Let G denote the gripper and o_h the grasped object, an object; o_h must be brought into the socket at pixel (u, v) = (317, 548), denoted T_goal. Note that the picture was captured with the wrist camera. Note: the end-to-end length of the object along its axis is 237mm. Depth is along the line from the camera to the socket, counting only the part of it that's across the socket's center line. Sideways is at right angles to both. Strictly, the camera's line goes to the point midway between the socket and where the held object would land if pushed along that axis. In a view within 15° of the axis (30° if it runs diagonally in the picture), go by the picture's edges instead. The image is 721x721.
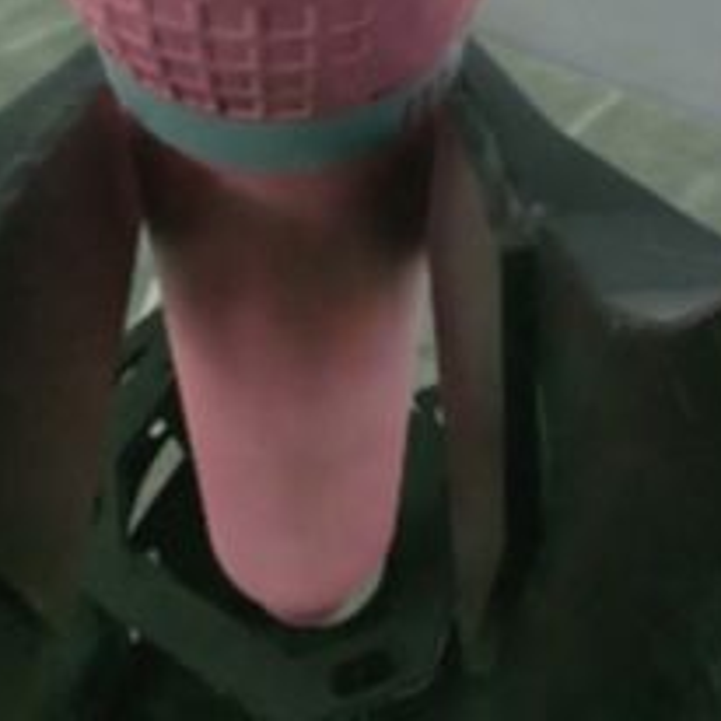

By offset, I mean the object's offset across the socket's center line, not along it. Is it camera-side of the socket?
Yes.
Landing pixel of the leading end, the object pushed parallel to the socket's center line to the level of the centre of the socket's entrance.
[322, 617]
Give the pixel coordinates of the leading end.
[305, 580]
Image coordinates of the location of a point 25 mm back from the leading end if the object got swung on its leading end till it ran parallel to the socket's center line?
[284, 535]
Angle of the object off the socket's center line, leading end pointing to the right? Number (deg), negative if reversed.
-7
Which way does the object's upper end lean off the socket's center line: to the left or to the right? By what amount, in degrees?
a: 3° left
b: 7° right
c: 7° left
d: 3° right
b
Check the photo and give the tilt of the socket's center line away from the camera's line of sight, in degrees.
19°
